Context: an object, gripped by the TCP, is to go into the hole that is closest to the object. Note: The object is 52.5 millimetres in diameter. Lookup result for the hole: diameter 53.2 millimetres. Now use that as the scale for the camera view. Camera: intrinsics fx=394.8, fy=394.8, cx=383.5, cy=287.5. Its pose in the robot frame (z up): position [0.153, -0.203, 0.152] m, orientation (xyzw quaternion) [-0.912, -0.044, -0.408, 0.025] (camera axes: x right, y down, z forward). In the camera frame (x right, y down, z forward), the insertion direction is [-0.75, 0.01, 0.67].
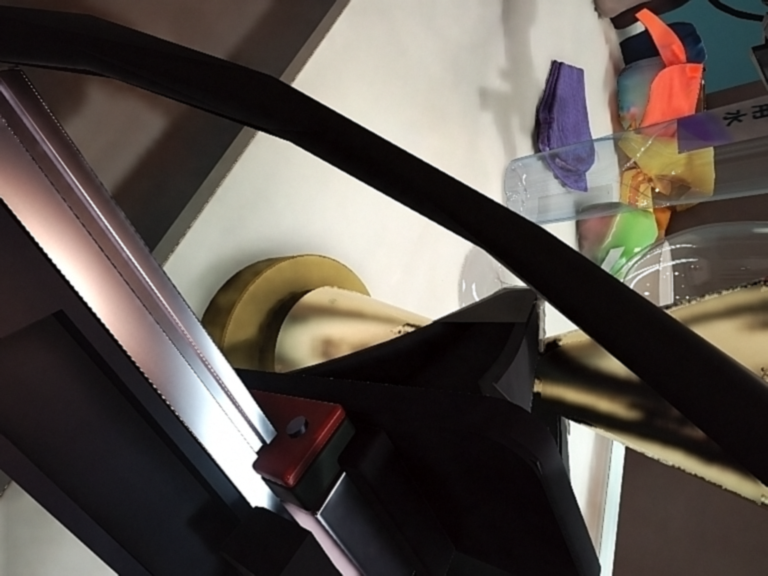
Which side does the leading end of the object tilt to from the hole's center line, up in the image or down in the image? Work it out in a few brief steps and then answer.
Leading end at [334, 354]
50 mm back along its center line: [445, 364]
If it were straight, that would be at [446, 372]
The difference has a component of 7.7 px up in the image
At about 3.43 px/mm, that's 7.7 / 3.43 = 2.2 mm
Its back end leans asin(2.2 / 50) = 3° that way, so its leading end points down in the image
Answer: Down
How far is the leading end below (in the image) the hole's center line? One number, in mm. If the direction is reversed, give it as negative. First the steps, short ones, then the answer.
Leading end at [334, 354], hole at [315, 352]
Gap along the axis ≈ 16.9 mm
Pushed straight in, it lands at [307, 350]
Its miss has a component of 0.9 px up in the image
Scale that way ≈ 2.46 px/mm
Offset = 0.9 / 2.46 = 0.4 mm
Answer: -0.4
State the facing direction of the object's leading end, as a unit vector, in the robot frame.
[0.02, -0.05, -1.00]
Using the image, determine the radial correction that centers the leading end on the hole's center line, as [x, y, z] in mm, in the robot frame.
[4.4, -1.0, 0.0]
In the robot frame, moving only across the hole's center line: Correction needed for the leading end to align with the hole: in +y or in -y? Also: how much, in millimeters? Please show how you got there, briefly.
Move down in the image ≈ 0.4 mm, along [-0.14, -0.99, 0.00]
Move away from the camera ≈ 4.5 mm, along [0.99, -0.14, 0.00]
y: 0.4 × -0.99 + 4.5 × -0.14 = -1.0 mm
Answer: -y, 1.0 mm
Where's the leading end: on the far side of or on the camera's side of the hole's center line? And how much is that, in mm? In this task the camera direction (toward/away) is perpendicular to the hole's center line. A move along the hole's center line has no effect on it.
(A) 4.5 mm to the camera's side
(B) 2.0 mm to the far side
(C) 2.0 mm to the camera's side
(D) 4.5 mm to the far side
A
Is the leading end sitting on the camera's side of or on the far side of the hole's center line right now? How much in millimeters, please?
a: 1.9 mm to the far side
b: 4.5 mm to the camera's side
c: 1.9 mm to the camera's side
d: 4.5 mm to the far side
b
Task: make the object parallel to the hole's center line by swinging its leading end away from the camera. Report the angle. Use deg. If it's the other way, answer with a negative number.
-1
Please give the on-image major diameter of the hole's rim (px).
131 px
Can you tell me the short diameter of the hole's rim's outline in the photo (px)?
101 px
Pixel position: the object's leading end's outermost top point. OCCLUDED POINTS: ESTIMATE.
[344, 287]
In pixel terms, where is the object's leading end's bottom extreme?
[324, 426]
